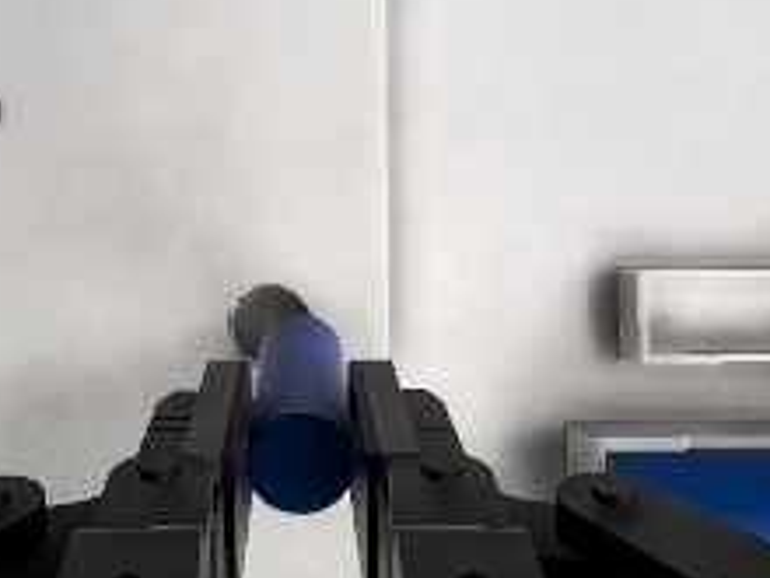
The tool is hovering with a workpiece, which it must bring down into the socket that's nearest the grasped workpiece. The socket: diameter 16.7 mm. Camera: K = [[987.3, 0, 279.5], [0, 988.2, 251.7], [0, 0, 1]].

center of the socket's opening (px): [269, 327]
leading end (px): [301, 354]
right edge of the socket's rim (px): [311, 327]
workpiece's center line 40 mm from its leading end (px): [300, 440]
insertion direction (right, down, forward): [0.03, 0.02, 1.00]
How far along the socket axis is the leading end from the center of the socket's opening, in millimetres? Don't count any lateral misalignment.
Hard to tell from nearly end-on: about 2 to 23 mm. A look from the side would settle it.
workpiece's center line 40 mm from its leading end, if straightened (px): [299, 374]
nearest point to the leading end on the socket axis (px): [267, 328]
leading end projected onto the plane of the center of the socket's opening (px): [301, 352]
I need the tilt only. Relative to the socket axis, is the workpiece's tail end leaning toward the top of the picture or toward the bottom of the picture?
down
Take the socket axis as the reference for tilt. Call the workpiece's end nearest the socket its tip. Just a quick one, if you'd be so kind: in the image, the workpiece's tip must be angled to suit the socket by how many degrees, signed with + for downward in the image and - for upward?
+15°
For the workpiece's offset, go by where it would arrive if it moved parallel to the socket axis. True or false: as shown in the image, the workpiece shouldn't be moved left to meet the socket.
False
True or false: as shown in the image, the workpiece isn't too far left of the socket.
True
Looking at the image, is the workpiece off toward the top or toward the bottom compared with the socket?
It's off toward the bottom of the image.
